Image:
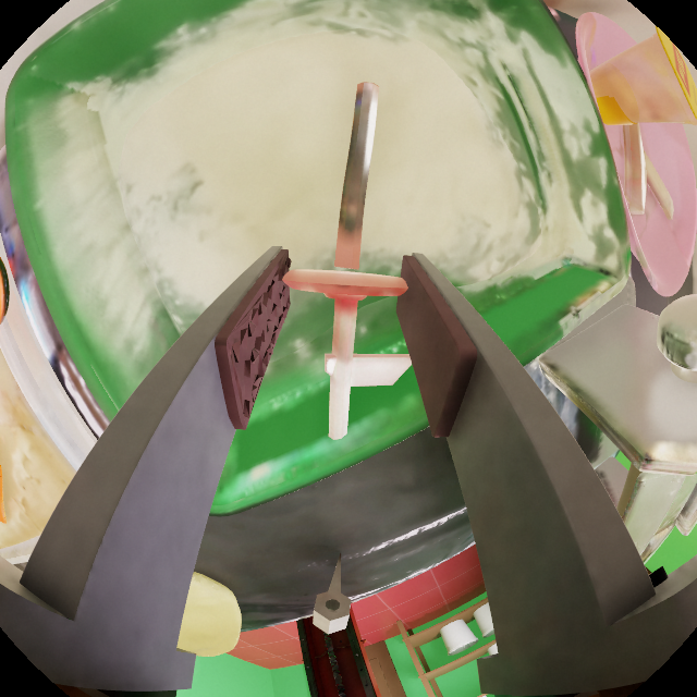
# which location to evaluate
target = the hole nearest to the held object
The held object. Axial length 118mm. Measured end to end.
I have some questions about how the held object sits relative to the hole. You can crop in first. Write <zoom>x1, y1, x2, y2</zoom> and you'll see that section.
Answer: <zoom>110, 297, 510, 697</zoom>
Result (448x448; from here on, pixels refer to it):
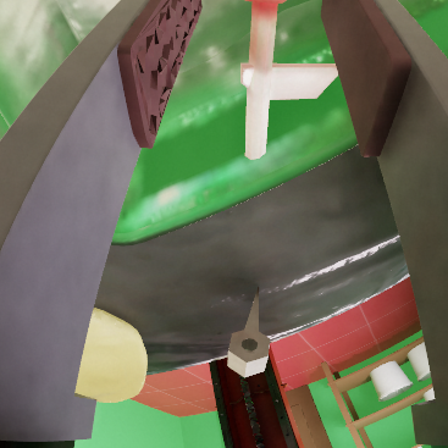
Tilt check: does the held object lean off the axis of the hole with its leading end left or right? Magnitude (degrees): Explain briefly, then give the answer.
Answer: Leading end at (255, 155)
30 mm back along its center line: (261, 65)
If it were straight, that would be at (263, 65)
The difference has a component of 1.7 px left
At about 3.53 px/mm, that's 1.7 / 3.53 = 0.5 mm
Its tail end leans asin(0.5 / 30) = 1° that way, so its leading end points right
So: 1° right
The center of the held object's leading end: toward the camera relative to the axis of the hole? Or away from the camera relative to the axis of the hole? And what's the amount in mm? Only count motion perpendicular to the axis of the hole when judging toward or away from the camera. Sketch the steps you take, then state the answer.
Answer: Leading end at (255, 155), hole at (249, 344)
Gap along the axis ≈ 117.6 mm
Pushed straight in, it lands at (238, 336)
Its miss has a component of 7.2 px away from the camera
Scale that way ≈ 1.54 px/mm
Offset = 7.2 / 1.54 = 4.7 mm
So: 4.7 mm away
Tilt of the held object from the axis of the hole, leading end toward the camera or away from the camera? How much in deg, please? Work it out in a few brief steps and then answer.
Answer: Leading end at (255, 155)
30 mm back along its center line: (261, 65)
If it were straight, that would be at (263, 65)
The difference has a component of 0.5 px toward the camera
At about 1.02 px/mm, that's 0.5 / 1.02 = 0.5 mm
Its tail end leans asin(0.5 / 30) = 1° that way, so its leading end points away from the camera
So: 1° away
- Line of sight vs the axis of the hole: 27°
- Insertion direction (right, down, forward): [-0.09, 0.96, 0.26]
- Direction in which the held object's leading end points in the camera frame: [-0.08, 0.96, 0.28]
